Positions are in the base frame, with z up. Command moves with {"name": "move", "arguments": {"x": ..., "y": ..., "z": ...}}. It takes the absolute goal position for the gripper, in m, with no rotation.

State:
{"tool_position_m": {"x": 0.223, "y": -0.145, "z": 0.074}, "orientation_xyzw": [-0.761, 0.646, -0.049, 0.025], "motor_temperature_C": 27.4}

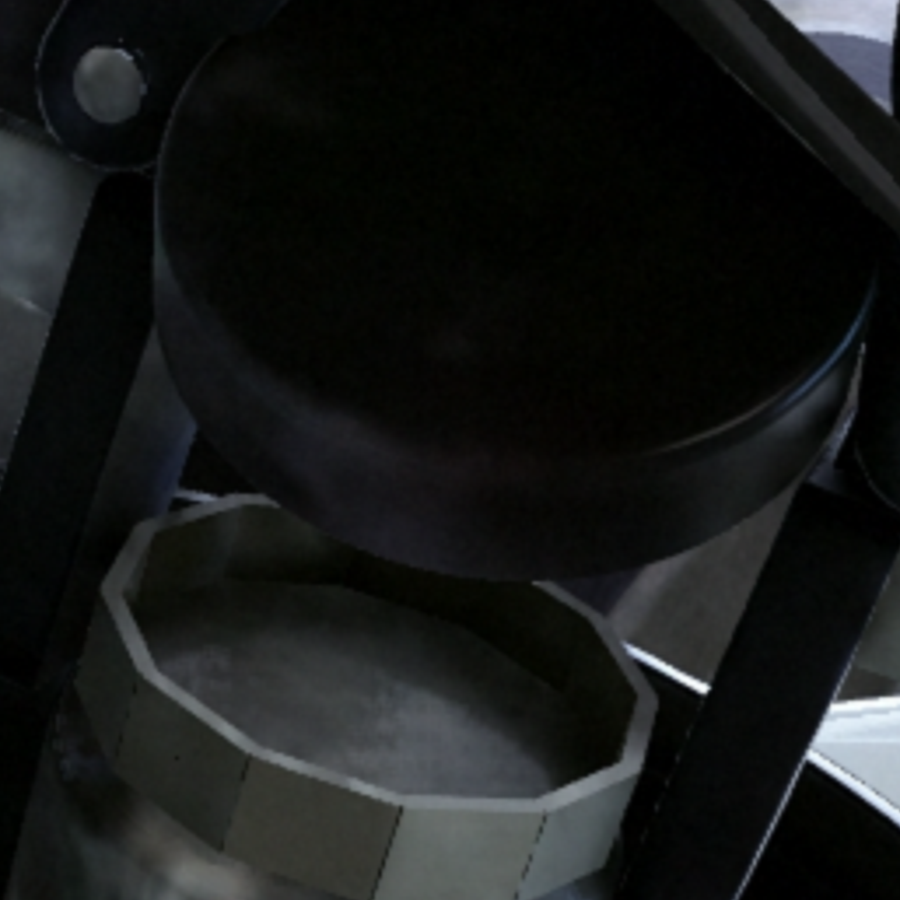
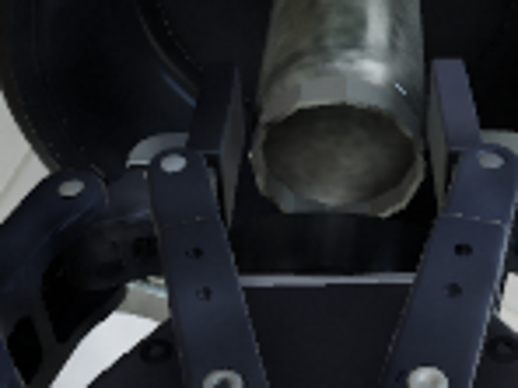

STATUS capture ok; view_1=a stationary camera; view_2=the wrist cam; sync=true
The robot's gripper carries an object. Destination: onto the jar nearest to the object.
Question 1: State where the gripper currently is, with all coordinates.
{"x": 0.223, "y": -0.145, "z": 0.074}
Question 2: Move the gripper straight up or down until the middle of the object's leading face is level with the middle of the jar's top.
{"name": "move", "arguments": {"x": 0.223, "y": -0.145, "z": 0.048}}
